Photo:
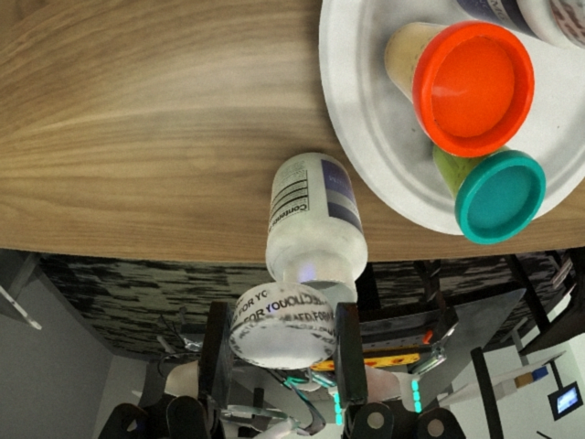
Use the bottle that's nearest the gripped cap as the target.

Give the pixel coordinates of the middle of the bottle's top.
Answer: [319, 301]
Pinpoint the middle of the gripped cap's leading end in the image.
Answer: [284, 310]
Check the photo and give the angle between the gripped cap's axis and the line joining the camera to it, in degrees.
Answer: 55 degrees
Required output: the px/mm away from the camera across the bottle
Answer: 1.3
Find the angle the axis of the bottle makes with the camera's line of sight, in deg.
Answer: 58 degrees
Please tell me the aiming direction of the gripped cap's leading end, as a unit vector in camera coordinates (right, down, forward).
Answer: [0.02, -0.59, 0.80]
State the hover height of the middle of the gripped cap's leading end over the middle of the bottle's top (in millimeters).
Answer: 3.7 mm
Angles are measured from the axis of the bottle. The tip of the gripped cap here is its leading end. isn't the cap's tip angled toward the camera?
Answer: no
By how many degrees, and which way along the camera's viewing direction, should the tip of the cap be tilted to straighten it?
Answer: 5° toward the camera
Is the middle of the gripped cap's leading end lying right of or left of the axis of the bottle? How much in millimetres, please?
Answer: Left, 14.1 mm
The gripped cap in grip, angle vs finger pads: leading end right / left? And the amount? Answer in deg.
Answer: 0 degrees
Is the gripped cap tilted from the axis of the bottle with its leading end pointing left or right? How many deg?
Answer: Right, 1 degree
